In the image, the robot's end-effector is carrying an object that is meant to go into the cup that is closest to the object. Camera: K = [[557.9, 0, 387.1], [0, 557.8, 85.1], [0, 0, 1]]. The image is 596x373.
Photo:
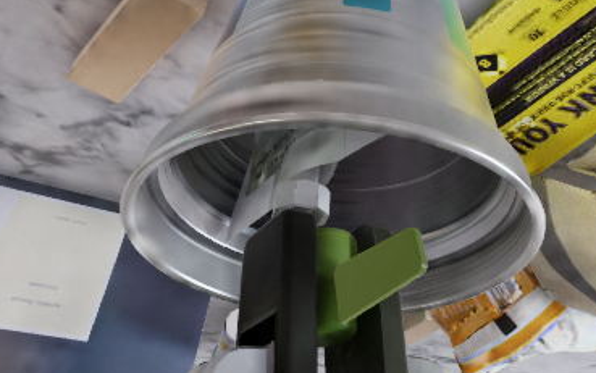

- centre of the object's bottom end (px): (316, 239)
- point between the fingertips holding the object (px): (319, 234)
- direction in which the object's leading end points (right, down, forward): [-0.17, -0.76, 0.63]
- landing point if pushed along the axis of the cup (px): (317, 231)

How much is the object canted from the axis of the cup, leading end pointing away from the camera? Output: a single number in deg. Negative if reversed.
-2

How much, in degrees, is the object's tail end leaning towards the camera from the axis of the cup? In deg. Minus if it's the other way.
-2

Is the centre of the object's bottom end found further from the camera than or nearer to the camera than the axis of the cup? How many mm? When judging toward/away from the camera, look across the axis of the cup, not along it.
nearer, 6 mm

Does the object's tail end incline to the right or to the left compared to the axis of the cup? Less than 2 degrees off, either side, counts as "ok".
right

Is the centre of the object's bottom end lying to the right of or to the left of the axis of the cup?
left

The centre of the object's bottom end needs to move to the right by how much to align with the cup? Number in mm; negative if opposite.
5
